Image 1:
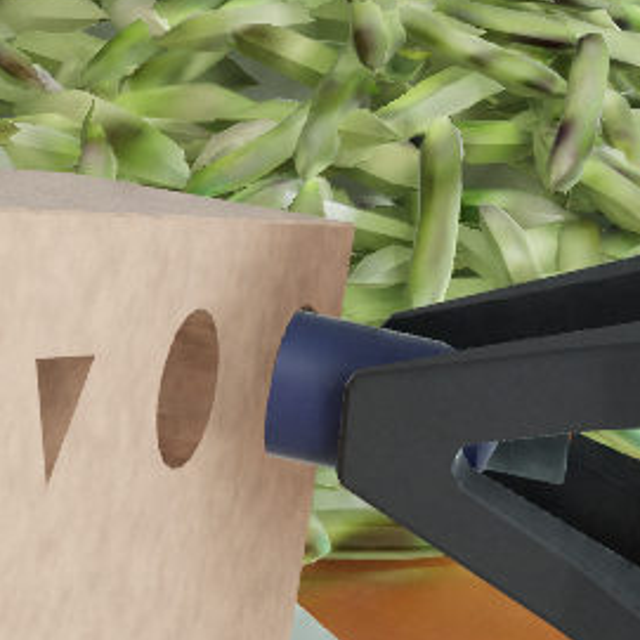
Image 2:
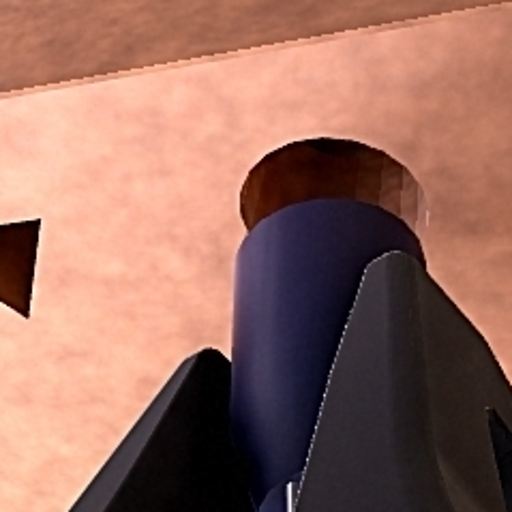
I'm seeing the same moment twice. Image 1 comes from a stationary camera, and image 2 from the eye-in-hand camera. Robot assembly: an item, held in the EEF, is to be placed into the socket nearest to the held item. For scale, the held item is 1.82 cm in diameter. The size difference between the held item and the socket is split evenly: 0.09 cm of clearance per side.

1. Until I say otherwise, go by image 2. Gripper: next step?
Tilt the item's tail end 8° left, pivoting on its leading end. Move the item 3.2 mm farther from the camera. Then slide it straight in.
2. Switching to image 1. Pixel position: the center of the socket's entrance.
[188, 389]
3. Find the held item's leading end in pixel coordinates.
[284, 382]
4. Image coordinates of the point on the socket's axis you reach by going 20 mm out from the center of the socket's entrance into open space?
[341, 417]
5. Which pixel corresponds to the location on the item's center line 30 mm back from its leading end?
[521, 433]
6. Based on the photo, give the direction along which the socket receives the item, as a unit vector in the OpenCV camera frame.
[-0.96, -0.18, 0.20]
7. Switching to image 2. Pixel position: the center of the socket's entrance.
[333, 212]
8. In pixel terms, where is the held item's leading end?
[329, 270]
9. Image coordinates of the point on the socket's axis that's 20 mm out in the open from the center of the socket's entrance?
[310, 360]
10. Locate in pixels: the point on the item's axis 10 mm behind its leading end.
[334, 351]
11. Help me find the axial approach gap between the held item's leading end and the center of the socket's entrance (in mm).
11.6 mm
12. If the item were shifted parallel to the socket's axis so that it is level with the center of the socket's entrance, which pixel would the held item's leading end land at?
[341, 190]
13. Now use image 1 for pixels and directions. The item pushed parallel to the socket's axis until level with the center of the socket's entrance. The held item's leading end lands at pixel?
[196, 366]
